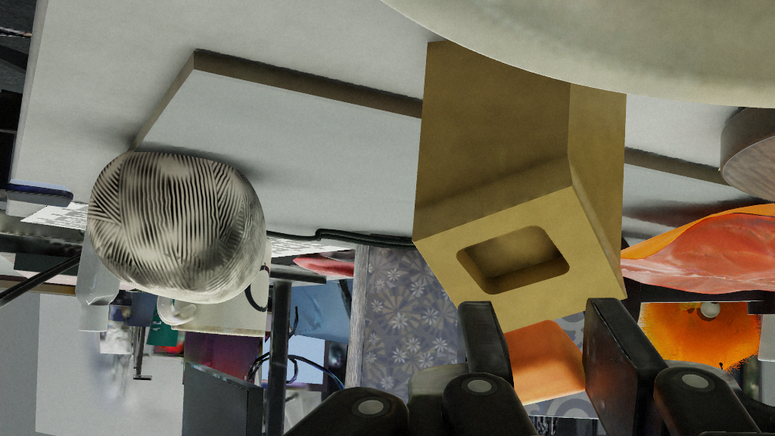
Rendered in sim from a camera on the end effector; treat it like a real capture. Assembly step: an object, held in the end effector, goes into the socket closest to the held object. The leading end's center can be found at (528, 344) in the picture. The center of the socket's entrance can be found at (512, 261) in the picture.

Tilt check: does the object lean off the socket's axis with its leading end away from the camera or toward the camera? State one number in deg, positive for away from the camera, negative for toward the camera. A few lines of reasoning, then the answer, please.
If it were straight, the object would be seen about 48° from end-on
It's seen about 51° from end-on
Its rear end leans 51 - 48 = 3° away from the camera, so its leading end points toward the camera
So: -3
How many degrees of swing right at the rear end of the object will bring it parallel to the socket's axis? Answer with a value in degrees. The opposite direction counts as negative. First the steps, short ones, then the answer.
Leading end at (528, 344)
10 mm back along its center line: (531, 379)
If it were straight, that would be at (530, 378)
The difference has a component of 0.5 px right
At about 4.45 px/mm, that's 0.5 / 4.45 = 0.1 mm
Its rear end leans asin(0.1 / 10) = 1° that way, so its leading end points left
So: -1
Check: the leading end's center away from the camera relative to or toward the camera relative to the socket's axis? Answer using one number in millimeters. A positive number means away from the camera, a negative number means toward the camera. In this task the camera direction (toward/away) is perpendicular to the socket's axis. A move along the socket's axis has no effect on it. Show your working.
Leading end at (528, 344), socket at (512, 261)
Gap along the axis ≈ 29.7 mm
Pushed straight in, it lands at (521, 261)
Its miss has a component of 0.0 px toward the camera
Scale that way ≈ 2.78 px/mm
Offset = 0.0 / 2.78 = 0.0 mm
So: 0.0
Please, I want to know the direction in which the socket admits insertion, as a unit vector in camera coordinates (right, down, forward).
[0.08, -0.63, 0.78]
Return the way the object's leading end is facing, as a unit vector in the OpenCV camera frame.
[0.06, -0.67, 0.74]
